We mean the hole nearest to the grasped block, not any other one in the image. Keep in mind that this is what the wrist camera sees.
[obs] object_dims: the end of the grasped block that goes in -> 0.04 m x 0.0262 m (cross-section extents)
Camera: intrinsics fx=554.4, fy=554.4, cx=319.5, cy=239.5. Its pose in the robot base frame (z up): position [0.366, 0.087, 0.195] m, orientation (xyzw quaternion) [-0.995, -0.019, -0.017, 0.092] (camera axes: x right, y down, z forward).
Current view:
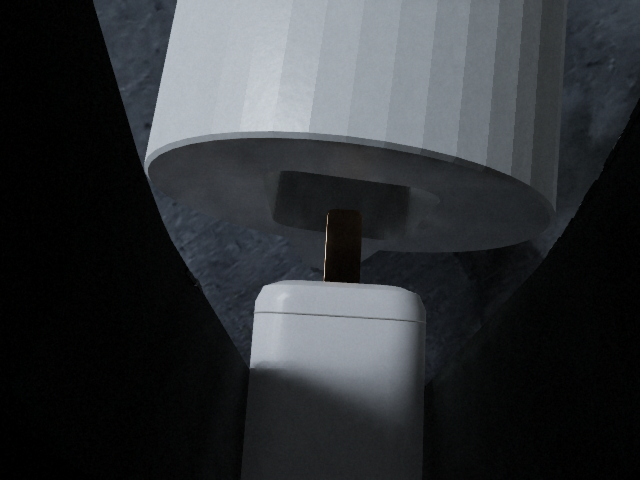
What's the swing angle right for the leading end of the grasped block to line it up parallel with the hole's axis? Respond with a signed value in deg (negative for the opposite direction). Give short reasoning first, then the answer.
Leading end at (344, 218)
30 mm back along its center line: (335, 386)
If it were straight, that would be at (322, 384)
The difference has a component of 12.8 px right
At about 5.75 px/mm, that's 12.8 / 5.75 = 2.2 mm
Its back end leans asin(2.2 / 30) = 4° that way, so its leading end points left
Final answer: 4
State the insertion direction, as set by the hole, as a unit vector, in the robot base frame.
[0.10, 0.99, 0.00]
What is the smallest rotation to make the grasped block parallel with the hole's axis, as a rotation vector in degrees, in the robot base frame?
[0, 0, -4]
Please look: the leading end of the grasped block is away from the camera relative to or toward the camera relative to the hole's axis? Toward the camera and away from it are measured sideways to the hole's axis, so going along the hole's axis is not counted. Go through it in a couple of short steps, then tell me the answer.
Leading end at (344, 218), hole at (344, 212)
Gap along the axis ≈ 1.6 mm
Pushed straight in, it lands at (345, 210)
Its miss has a component of 2.1 px toward the camera
Scale that way ≈ 1.3 px/mm
Offset = 2.1 / 1.3 = 1.6 mm
Final answer: Toward
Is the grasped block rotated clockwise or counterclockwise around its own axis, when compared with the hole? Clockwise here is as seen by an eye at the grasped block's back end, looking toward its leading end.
Counterclockwise
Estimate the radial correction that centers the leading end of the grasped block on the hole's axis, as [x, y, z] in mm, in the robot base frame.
[-0.1, 0.0, -1.6]
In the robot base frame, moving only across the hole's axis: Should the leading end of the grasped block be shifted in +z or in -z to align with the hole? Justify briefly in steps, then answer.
Move right ≈ -0.2 mm, along [0.99, -0.10, 0.05]
Move away from the camera ≈ 1.6 mm, along [0.05, -0.01, -1.00]
z: -0.2 × 0.05 + 1.6 × -1.0 = -1.6 mm
Final answer: -z
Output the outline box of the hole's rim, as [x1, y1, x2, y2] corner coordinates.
[259, 165, 449, 242]
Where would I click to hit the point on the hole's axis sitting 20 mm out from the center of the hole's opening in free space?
(330, 318)
